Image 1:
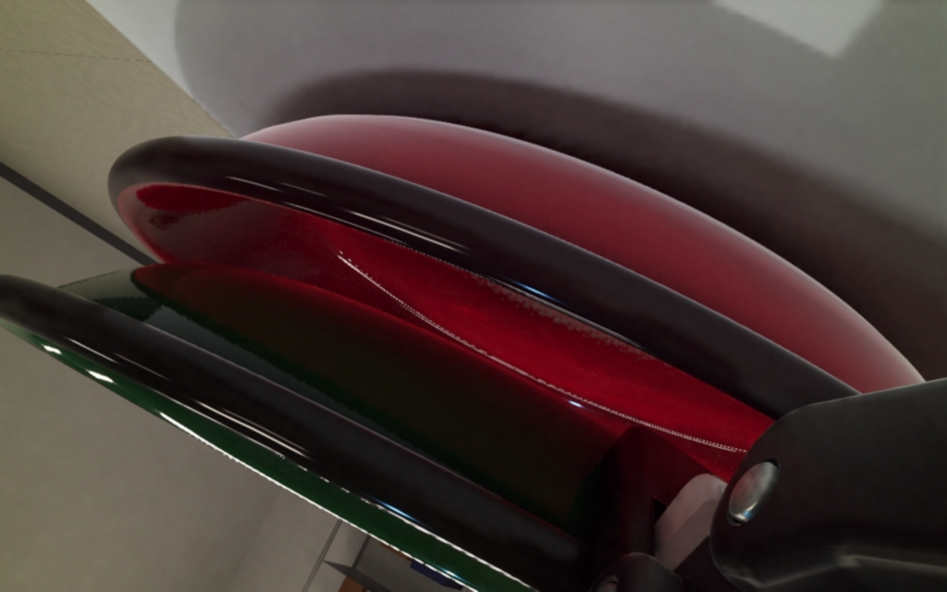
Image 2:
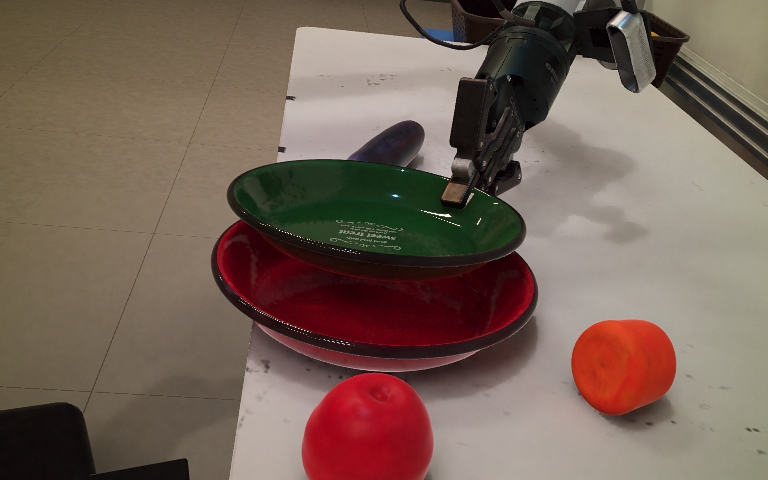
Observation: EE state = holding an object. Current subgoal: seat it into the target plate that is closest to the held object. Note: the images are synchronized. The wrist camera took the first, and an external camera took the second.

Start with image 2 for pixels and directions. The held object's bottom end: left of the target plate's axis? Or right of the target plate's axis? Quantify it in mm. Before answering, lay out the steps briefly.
Leading end at (373,240), target plate at (377,261)
Gap along the axis ≈ 10.3 mm
Pushed straight in, it lands at (371,252)
Its miss has a component of 6.3 px left
Scale that way ≈ 1.3 px/mm
Offset = 6.3 / 1.3 = 4.8 mm
Answer: left, 4.8 mm
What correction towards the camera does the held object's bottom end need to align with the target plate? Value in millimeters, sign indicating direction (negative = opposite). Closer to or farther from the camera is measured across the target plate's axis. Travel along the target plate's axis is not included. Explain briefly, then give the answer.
Image 2: leading end at (373,240), target plate at (377,261)
Image 1: leading end at (470,439), target plate at (518,426)
Let g be the gap along the axis, d the offset away from image 2's camera, and s the offset to the right in image 2
s ≈ -4.8 mm
In image 2 it looks 16.1 mm out along the axis: 0.9 g + 0.45 d = 16.1
In image 1 it looks 8.5 mm out along the axis: 0.99 g - 0.13 d - 0.05 s = 8.5
Solving: g = 10.3 mm, d = 15.1 mm
Answer: 15.1
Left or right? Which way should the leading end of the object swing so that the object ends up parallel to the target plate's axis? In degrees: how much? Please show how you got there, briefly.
Leading end at (373,240)
30 mm back along its center line: (378,203)
If it were straight, that would be at (377,204)
The difference has a component of 0.4 px right
At about 1.32 px/mm, that's 0.4 / 1.32 = 0.3 mm
Its rear end leans asin(0.3 / 30) = 1° that way, so its leading end points left
Answer: right, 1°
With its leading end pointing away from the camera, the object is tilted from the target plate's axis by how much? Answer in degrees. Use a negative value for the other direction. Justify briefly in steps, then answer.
Leading end at (373,240)
30 mm back along its center line: (378,203)
If it were straight, that would be at (377,204)
The difference has a component of 1.3 px farther from the camera
At about 0.51 px/mm, that's 1.3 / 0.51 = 2.5 mm
Its rear end leans asin(2.5 / 30) = 5° that way, so its leading end points closer to the camera
Answer: -5
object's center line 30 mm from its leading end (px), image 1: (417,544)
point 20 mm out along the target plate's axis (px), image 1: (488,491)
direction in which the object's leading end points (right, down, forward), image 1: [0.45, -0.83, 0.34]
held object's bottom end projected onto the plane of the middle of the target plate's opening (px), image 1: (486,404)
